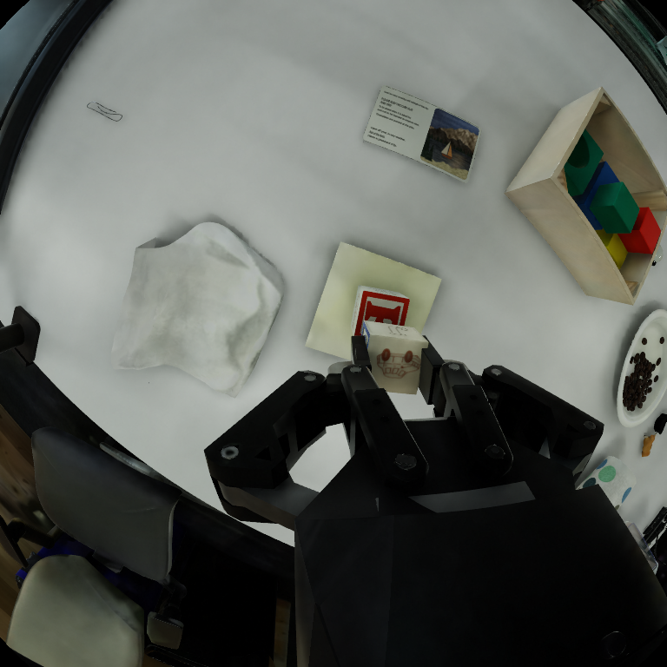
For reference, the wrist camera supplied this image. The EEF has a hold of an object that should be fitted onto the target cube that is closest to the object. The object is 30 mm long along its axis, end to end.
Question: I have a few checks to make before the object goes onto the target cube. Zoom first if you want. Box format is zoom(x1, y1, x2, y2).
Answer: zoom(280, 240, 450, 410)
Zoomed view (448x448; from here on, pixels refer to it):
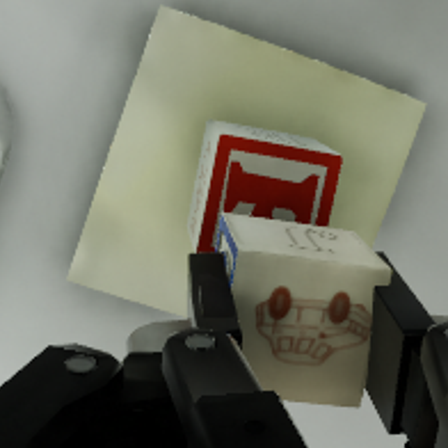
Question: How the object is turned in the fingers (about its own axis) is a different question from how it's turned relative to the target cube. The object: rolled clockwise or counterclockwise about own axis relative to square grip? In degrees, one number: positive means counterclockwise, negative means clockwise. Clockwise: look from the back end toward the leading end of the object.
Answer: -8
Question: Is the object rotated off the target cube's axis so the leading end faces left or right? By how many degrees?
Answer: 1 degree right
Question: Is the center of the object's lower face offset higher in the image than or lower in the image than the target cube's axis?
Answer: lower
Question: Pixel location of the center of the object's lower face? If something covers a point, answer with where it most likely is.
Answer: [276, 283]
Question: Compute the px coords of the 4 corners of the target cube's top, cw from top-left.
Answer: [218, 131], [344, 155], [317, 279], [194, 259]
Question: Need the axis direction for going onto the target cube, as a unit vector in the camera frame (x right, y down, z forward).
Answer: [-0.03, -0.23, 0.97]
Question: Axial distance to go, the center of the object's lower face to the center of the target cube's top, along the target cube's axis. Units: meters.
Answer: Hard to tell when looking along the axis: about 0.0000 to 0.0160 m. A side view would settle it.
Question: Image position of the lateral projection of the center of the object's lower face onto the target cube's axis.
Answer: [275, 213]
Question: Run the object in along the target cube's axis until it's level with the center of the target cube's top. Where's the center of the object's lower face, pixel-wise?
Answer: [270, 275]
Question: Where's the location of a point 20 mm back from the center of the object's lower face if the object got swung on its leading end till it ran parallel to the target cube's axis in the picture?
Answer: [294, 310]
